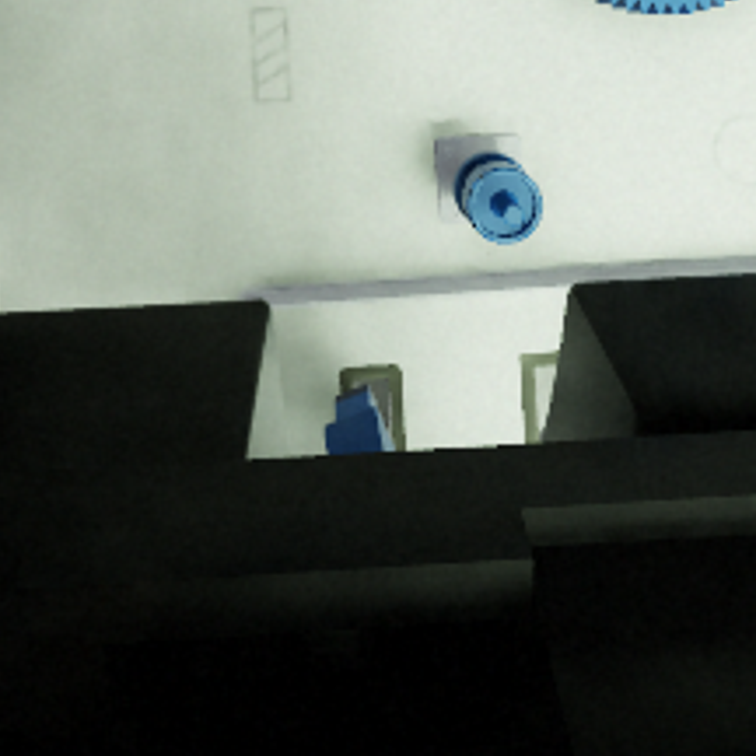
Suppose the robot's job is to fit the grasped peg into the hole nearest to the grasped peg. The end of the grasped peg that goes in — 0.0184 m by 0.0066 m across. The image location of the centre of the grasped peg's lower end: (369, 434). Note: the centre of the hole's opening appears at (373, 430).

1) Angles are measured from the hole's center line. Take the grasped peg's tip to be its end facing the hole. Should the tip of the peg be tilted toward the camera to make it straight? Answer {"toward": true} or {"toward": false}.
{"toward": false}
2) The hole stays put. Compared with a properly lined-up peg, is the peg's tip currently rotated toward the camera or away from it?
The tip is rotated 8.4° toward the camera.
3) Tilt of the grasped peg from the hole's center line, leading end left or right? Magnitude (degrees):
1.5° right
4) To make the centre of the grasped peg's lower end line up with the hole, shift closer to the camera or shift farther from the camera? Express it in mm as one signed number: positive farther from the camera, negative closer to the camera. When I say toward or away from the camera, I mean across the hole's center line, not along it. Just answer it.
4.9
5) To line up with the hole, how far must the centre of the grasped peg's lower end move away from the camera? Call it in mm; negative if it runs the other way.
4.9
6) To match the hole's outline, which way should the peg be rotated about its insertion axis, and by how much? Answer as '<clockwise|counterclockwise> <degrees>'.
clockwise 18.7
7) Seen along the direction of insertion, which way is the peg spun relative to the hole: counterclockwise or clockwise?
It's spun counterclockwise.
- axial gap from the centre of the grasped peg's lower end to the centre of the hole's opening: 11.8 mm
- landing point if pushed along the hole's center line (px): (366, 405)
